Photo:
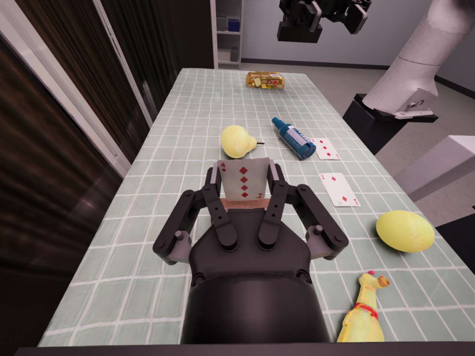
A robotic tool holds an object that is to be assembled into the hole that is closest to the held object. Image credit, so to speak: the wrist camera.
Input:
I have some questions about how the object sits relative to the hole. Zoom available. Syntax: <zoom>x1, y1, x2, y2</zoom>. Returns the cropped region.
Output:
<zoom>190, 150, 290, 250</zoom>
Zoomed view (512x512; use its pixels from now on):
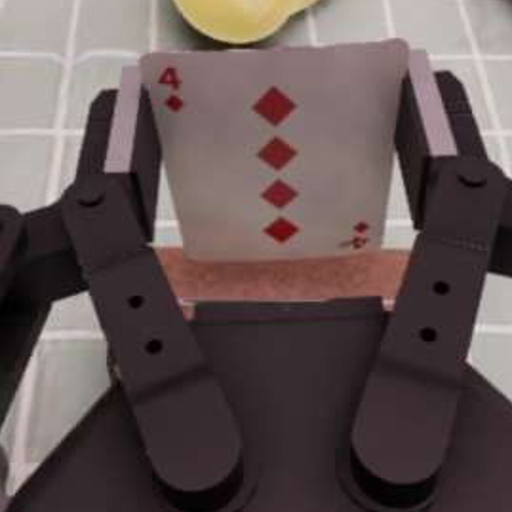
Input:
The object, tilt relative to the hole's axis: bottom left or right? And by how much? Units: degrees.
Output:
6° right
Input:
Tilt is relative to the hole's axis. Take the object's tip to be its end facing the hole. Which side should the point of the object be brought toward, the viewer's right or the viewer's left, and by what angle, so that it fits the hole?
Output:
The viewer's left, 6°
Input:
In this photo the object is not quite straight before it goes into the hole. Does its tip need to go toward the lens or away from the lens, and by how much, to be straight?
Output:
Toward the lens, 2°
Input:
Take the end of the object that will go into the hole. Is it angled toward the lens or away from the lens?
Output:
Away from the lens
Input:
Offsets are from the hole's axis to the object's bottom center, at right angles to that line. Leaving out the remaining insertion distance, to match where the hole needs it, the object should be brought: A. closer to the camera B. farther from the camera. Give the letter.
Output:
A
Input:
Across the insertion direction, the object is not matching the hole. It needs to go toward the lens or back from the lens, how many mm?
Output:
Toward the lens, 7.2 mm.
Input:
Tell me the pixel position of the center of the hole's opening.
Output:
[279, 305]
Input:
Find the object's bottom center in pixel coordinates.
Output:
[284, 257]
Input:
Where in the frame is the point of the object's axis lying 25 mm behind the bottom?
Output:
[281, 210]
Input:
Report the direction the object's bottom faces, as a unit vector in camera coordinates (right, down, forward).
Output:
[0.07, 0.61, 0.79]
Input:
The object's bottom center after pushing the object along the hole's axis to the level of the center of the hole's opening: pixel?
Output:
[279, 283]
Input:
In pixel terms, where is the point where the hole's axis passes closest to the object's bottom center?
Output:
[284, 279]
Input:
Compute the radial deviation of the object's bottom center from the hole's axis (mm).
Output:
7.3
